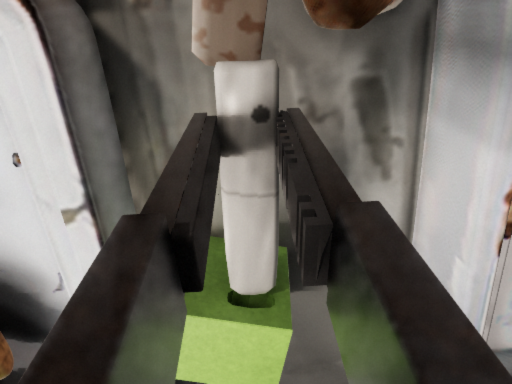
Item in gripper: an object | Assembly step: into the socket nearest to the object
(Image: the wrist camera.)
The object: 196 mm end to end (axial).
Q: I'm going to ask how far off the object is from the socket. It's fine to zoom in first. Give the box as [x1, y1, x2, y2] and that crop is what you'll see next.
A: [140, 150, 340, 350]
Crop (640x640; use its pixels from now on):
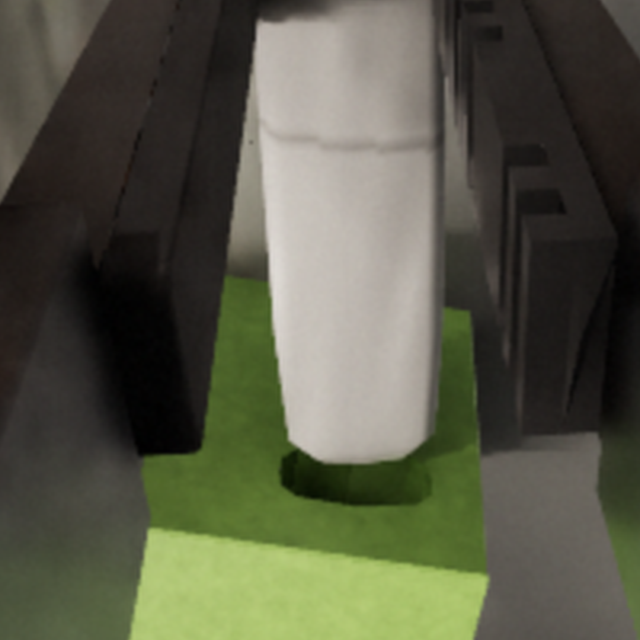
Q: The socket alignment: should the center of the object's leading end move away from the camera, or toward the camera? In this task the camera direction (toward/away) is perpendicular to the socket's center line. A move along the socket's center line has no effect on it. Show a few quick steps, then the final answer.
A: Leading end at [361, 449], socket at [356, 476]
Gap along the axis ≈ 3.0 mm
Pushed straight in, it lands at [358, 465]
Its miss has a component of 10.4 px away from the camera
Scale that way ≈ 5.26 px/mm
Offset = 10.4 / 5.26 = 2.0 mm
Answer: toward
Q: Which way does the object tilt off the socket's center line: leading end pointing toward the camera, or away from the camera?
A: away
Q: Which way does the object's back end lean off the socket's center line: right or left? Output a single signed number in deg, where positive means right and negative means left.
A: -7
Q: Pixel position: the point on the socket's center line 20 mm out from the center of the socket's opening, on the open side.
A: [377, 358]
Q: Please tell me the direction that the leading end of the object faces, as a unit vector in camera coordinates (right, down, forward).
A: [0.00, 0.78, 0.63]
